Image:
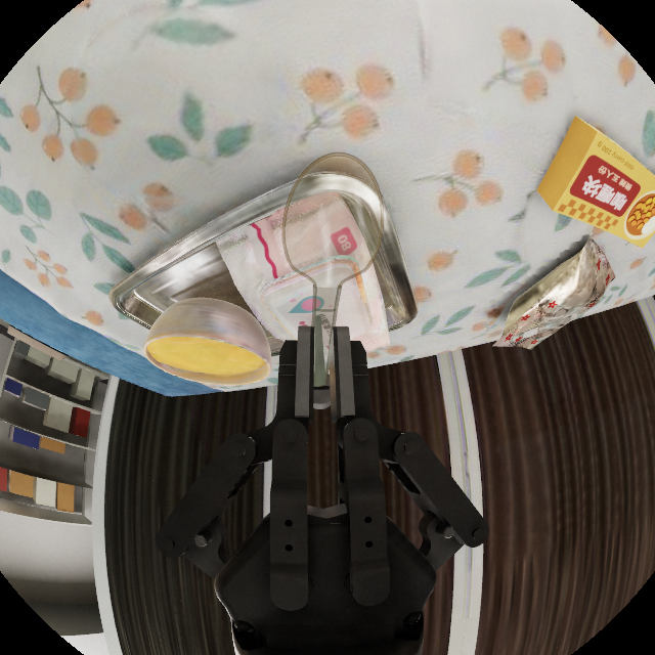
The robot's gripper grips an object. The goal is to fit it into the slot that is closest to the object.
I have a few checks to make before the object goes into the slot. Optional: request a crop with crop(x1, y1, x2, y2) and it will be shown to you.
crop(270, 330, 380, 440)
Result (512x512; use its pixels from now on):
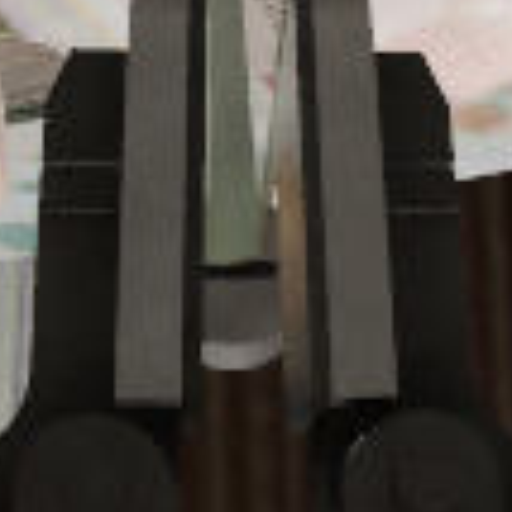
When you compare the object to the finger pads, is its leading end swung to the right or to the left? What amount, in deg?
0 degrees
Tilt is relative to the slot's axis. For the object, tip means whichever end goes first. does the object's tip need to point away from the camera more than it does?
yes
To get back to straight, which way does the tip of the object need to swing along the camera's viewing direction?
Away from the camera
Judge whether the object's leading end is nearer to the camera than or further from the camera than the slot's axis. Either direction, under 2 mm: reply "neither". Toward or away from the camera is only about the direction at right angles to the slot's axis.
neither
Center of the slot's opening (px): (235, 269)
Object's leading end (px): (220, 262)
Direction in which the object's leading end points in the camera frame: [-0.07, 0.58, 0.81]
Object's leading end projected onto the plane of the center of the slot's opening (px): (219, 265)
